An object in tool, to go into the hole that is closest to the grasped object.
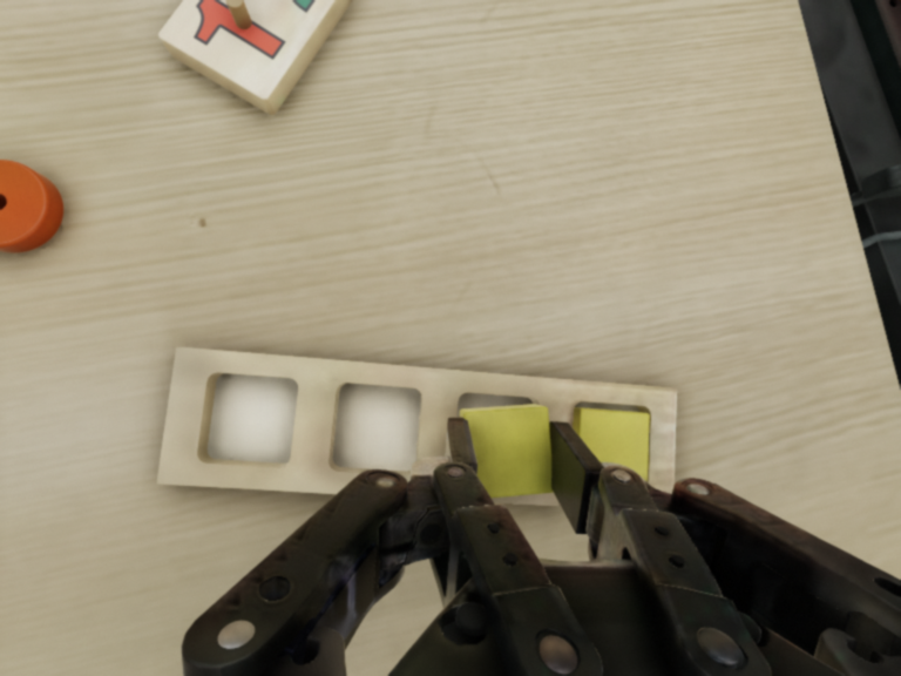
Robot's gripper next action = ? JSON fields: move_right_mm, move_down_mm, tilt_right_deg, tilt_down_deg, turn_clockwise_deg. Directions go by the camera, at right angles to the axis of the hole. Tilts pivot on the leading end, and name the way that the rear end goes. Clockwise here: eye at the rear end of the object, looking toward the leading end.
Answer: {"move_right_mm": 1.7, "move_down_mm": -1.1, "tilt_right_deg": 1, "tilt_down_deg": 0, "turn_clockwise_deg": 8}
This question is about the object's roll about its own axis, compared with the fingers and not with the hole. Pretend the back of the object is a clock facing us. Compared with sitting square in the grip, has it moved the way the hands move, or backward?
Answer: It has moved backward, 6°.
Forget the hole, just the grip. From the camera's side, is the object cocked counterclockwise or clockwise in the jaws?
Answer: counterclockwise
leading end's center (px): (500, 445)
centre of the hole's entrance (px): (496, 437)
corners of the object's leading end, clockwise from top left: (458, 408), (535, 403), (541, 482), (463, 488)
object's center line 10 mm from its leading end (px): (505, 449)
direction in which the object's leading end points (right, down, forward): [-0.09, 0.09, 0.99]
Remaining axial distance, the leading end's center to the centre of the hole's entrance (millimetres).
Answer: Unclear when looking along the axis: about 2 to 23 mm. A side view would help.
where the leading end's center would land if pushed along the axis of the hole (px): (492, 440)
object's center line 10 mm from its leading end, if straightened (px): (506, 449)
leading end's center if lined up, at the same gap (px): (504, 442)
